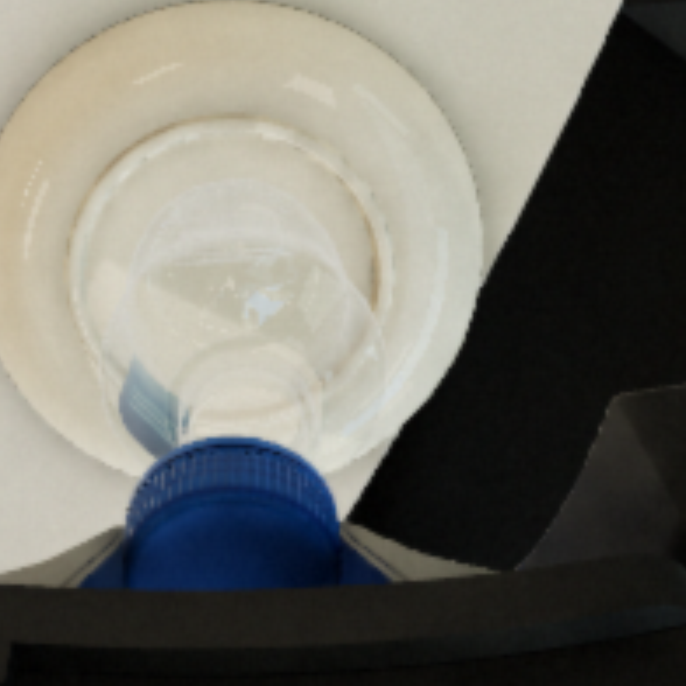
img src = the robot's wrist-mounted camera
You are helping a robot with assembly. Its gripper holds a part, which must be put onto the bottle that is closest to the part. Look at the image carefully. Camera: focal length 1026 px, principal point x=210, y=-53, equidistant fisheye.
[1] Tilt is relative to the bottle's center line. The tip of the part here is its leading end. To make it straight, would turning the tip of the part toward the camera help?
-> No

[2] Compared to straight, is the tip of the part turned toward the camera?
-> Yes

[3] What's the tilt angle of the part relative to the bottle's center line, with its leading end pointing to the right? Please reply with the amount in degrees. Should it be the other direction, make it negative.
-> 2

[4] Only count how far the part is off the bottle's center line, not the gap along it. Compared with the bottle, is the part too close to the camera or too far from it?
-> Too close

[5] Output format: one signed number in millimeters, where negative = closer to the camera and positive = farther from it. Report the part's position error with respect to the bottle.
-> -1.1

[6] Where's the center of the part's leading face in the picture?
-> x=231, y=522

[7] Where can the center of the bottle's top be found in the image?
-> x=249, y=443

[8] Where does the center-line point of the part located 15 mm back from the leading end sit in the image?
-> x=231, y=577

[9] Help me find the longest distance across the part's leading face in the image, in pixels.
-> 210 px

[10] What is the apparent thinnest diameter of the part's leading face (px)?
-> 166 px

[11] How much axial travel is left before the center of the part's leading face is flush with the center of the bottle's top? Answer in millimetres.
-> 34.7 mm

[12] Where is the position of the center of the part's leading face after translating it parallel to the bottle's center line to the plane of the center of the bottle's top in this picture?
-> x=228, y=439

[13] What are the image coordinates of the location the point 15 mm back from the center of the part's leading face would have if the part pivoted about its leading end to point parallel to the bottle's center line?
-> x=233, y=568

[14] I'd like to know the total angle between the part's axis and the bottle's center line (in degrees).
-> 6°
